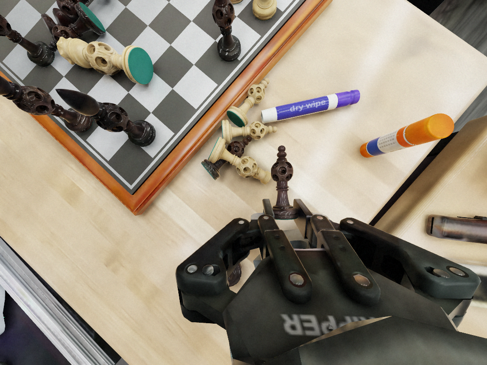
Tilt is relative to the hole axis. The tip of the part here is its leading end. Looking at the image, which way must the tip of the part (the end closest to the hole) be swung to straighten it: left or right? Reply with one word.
right
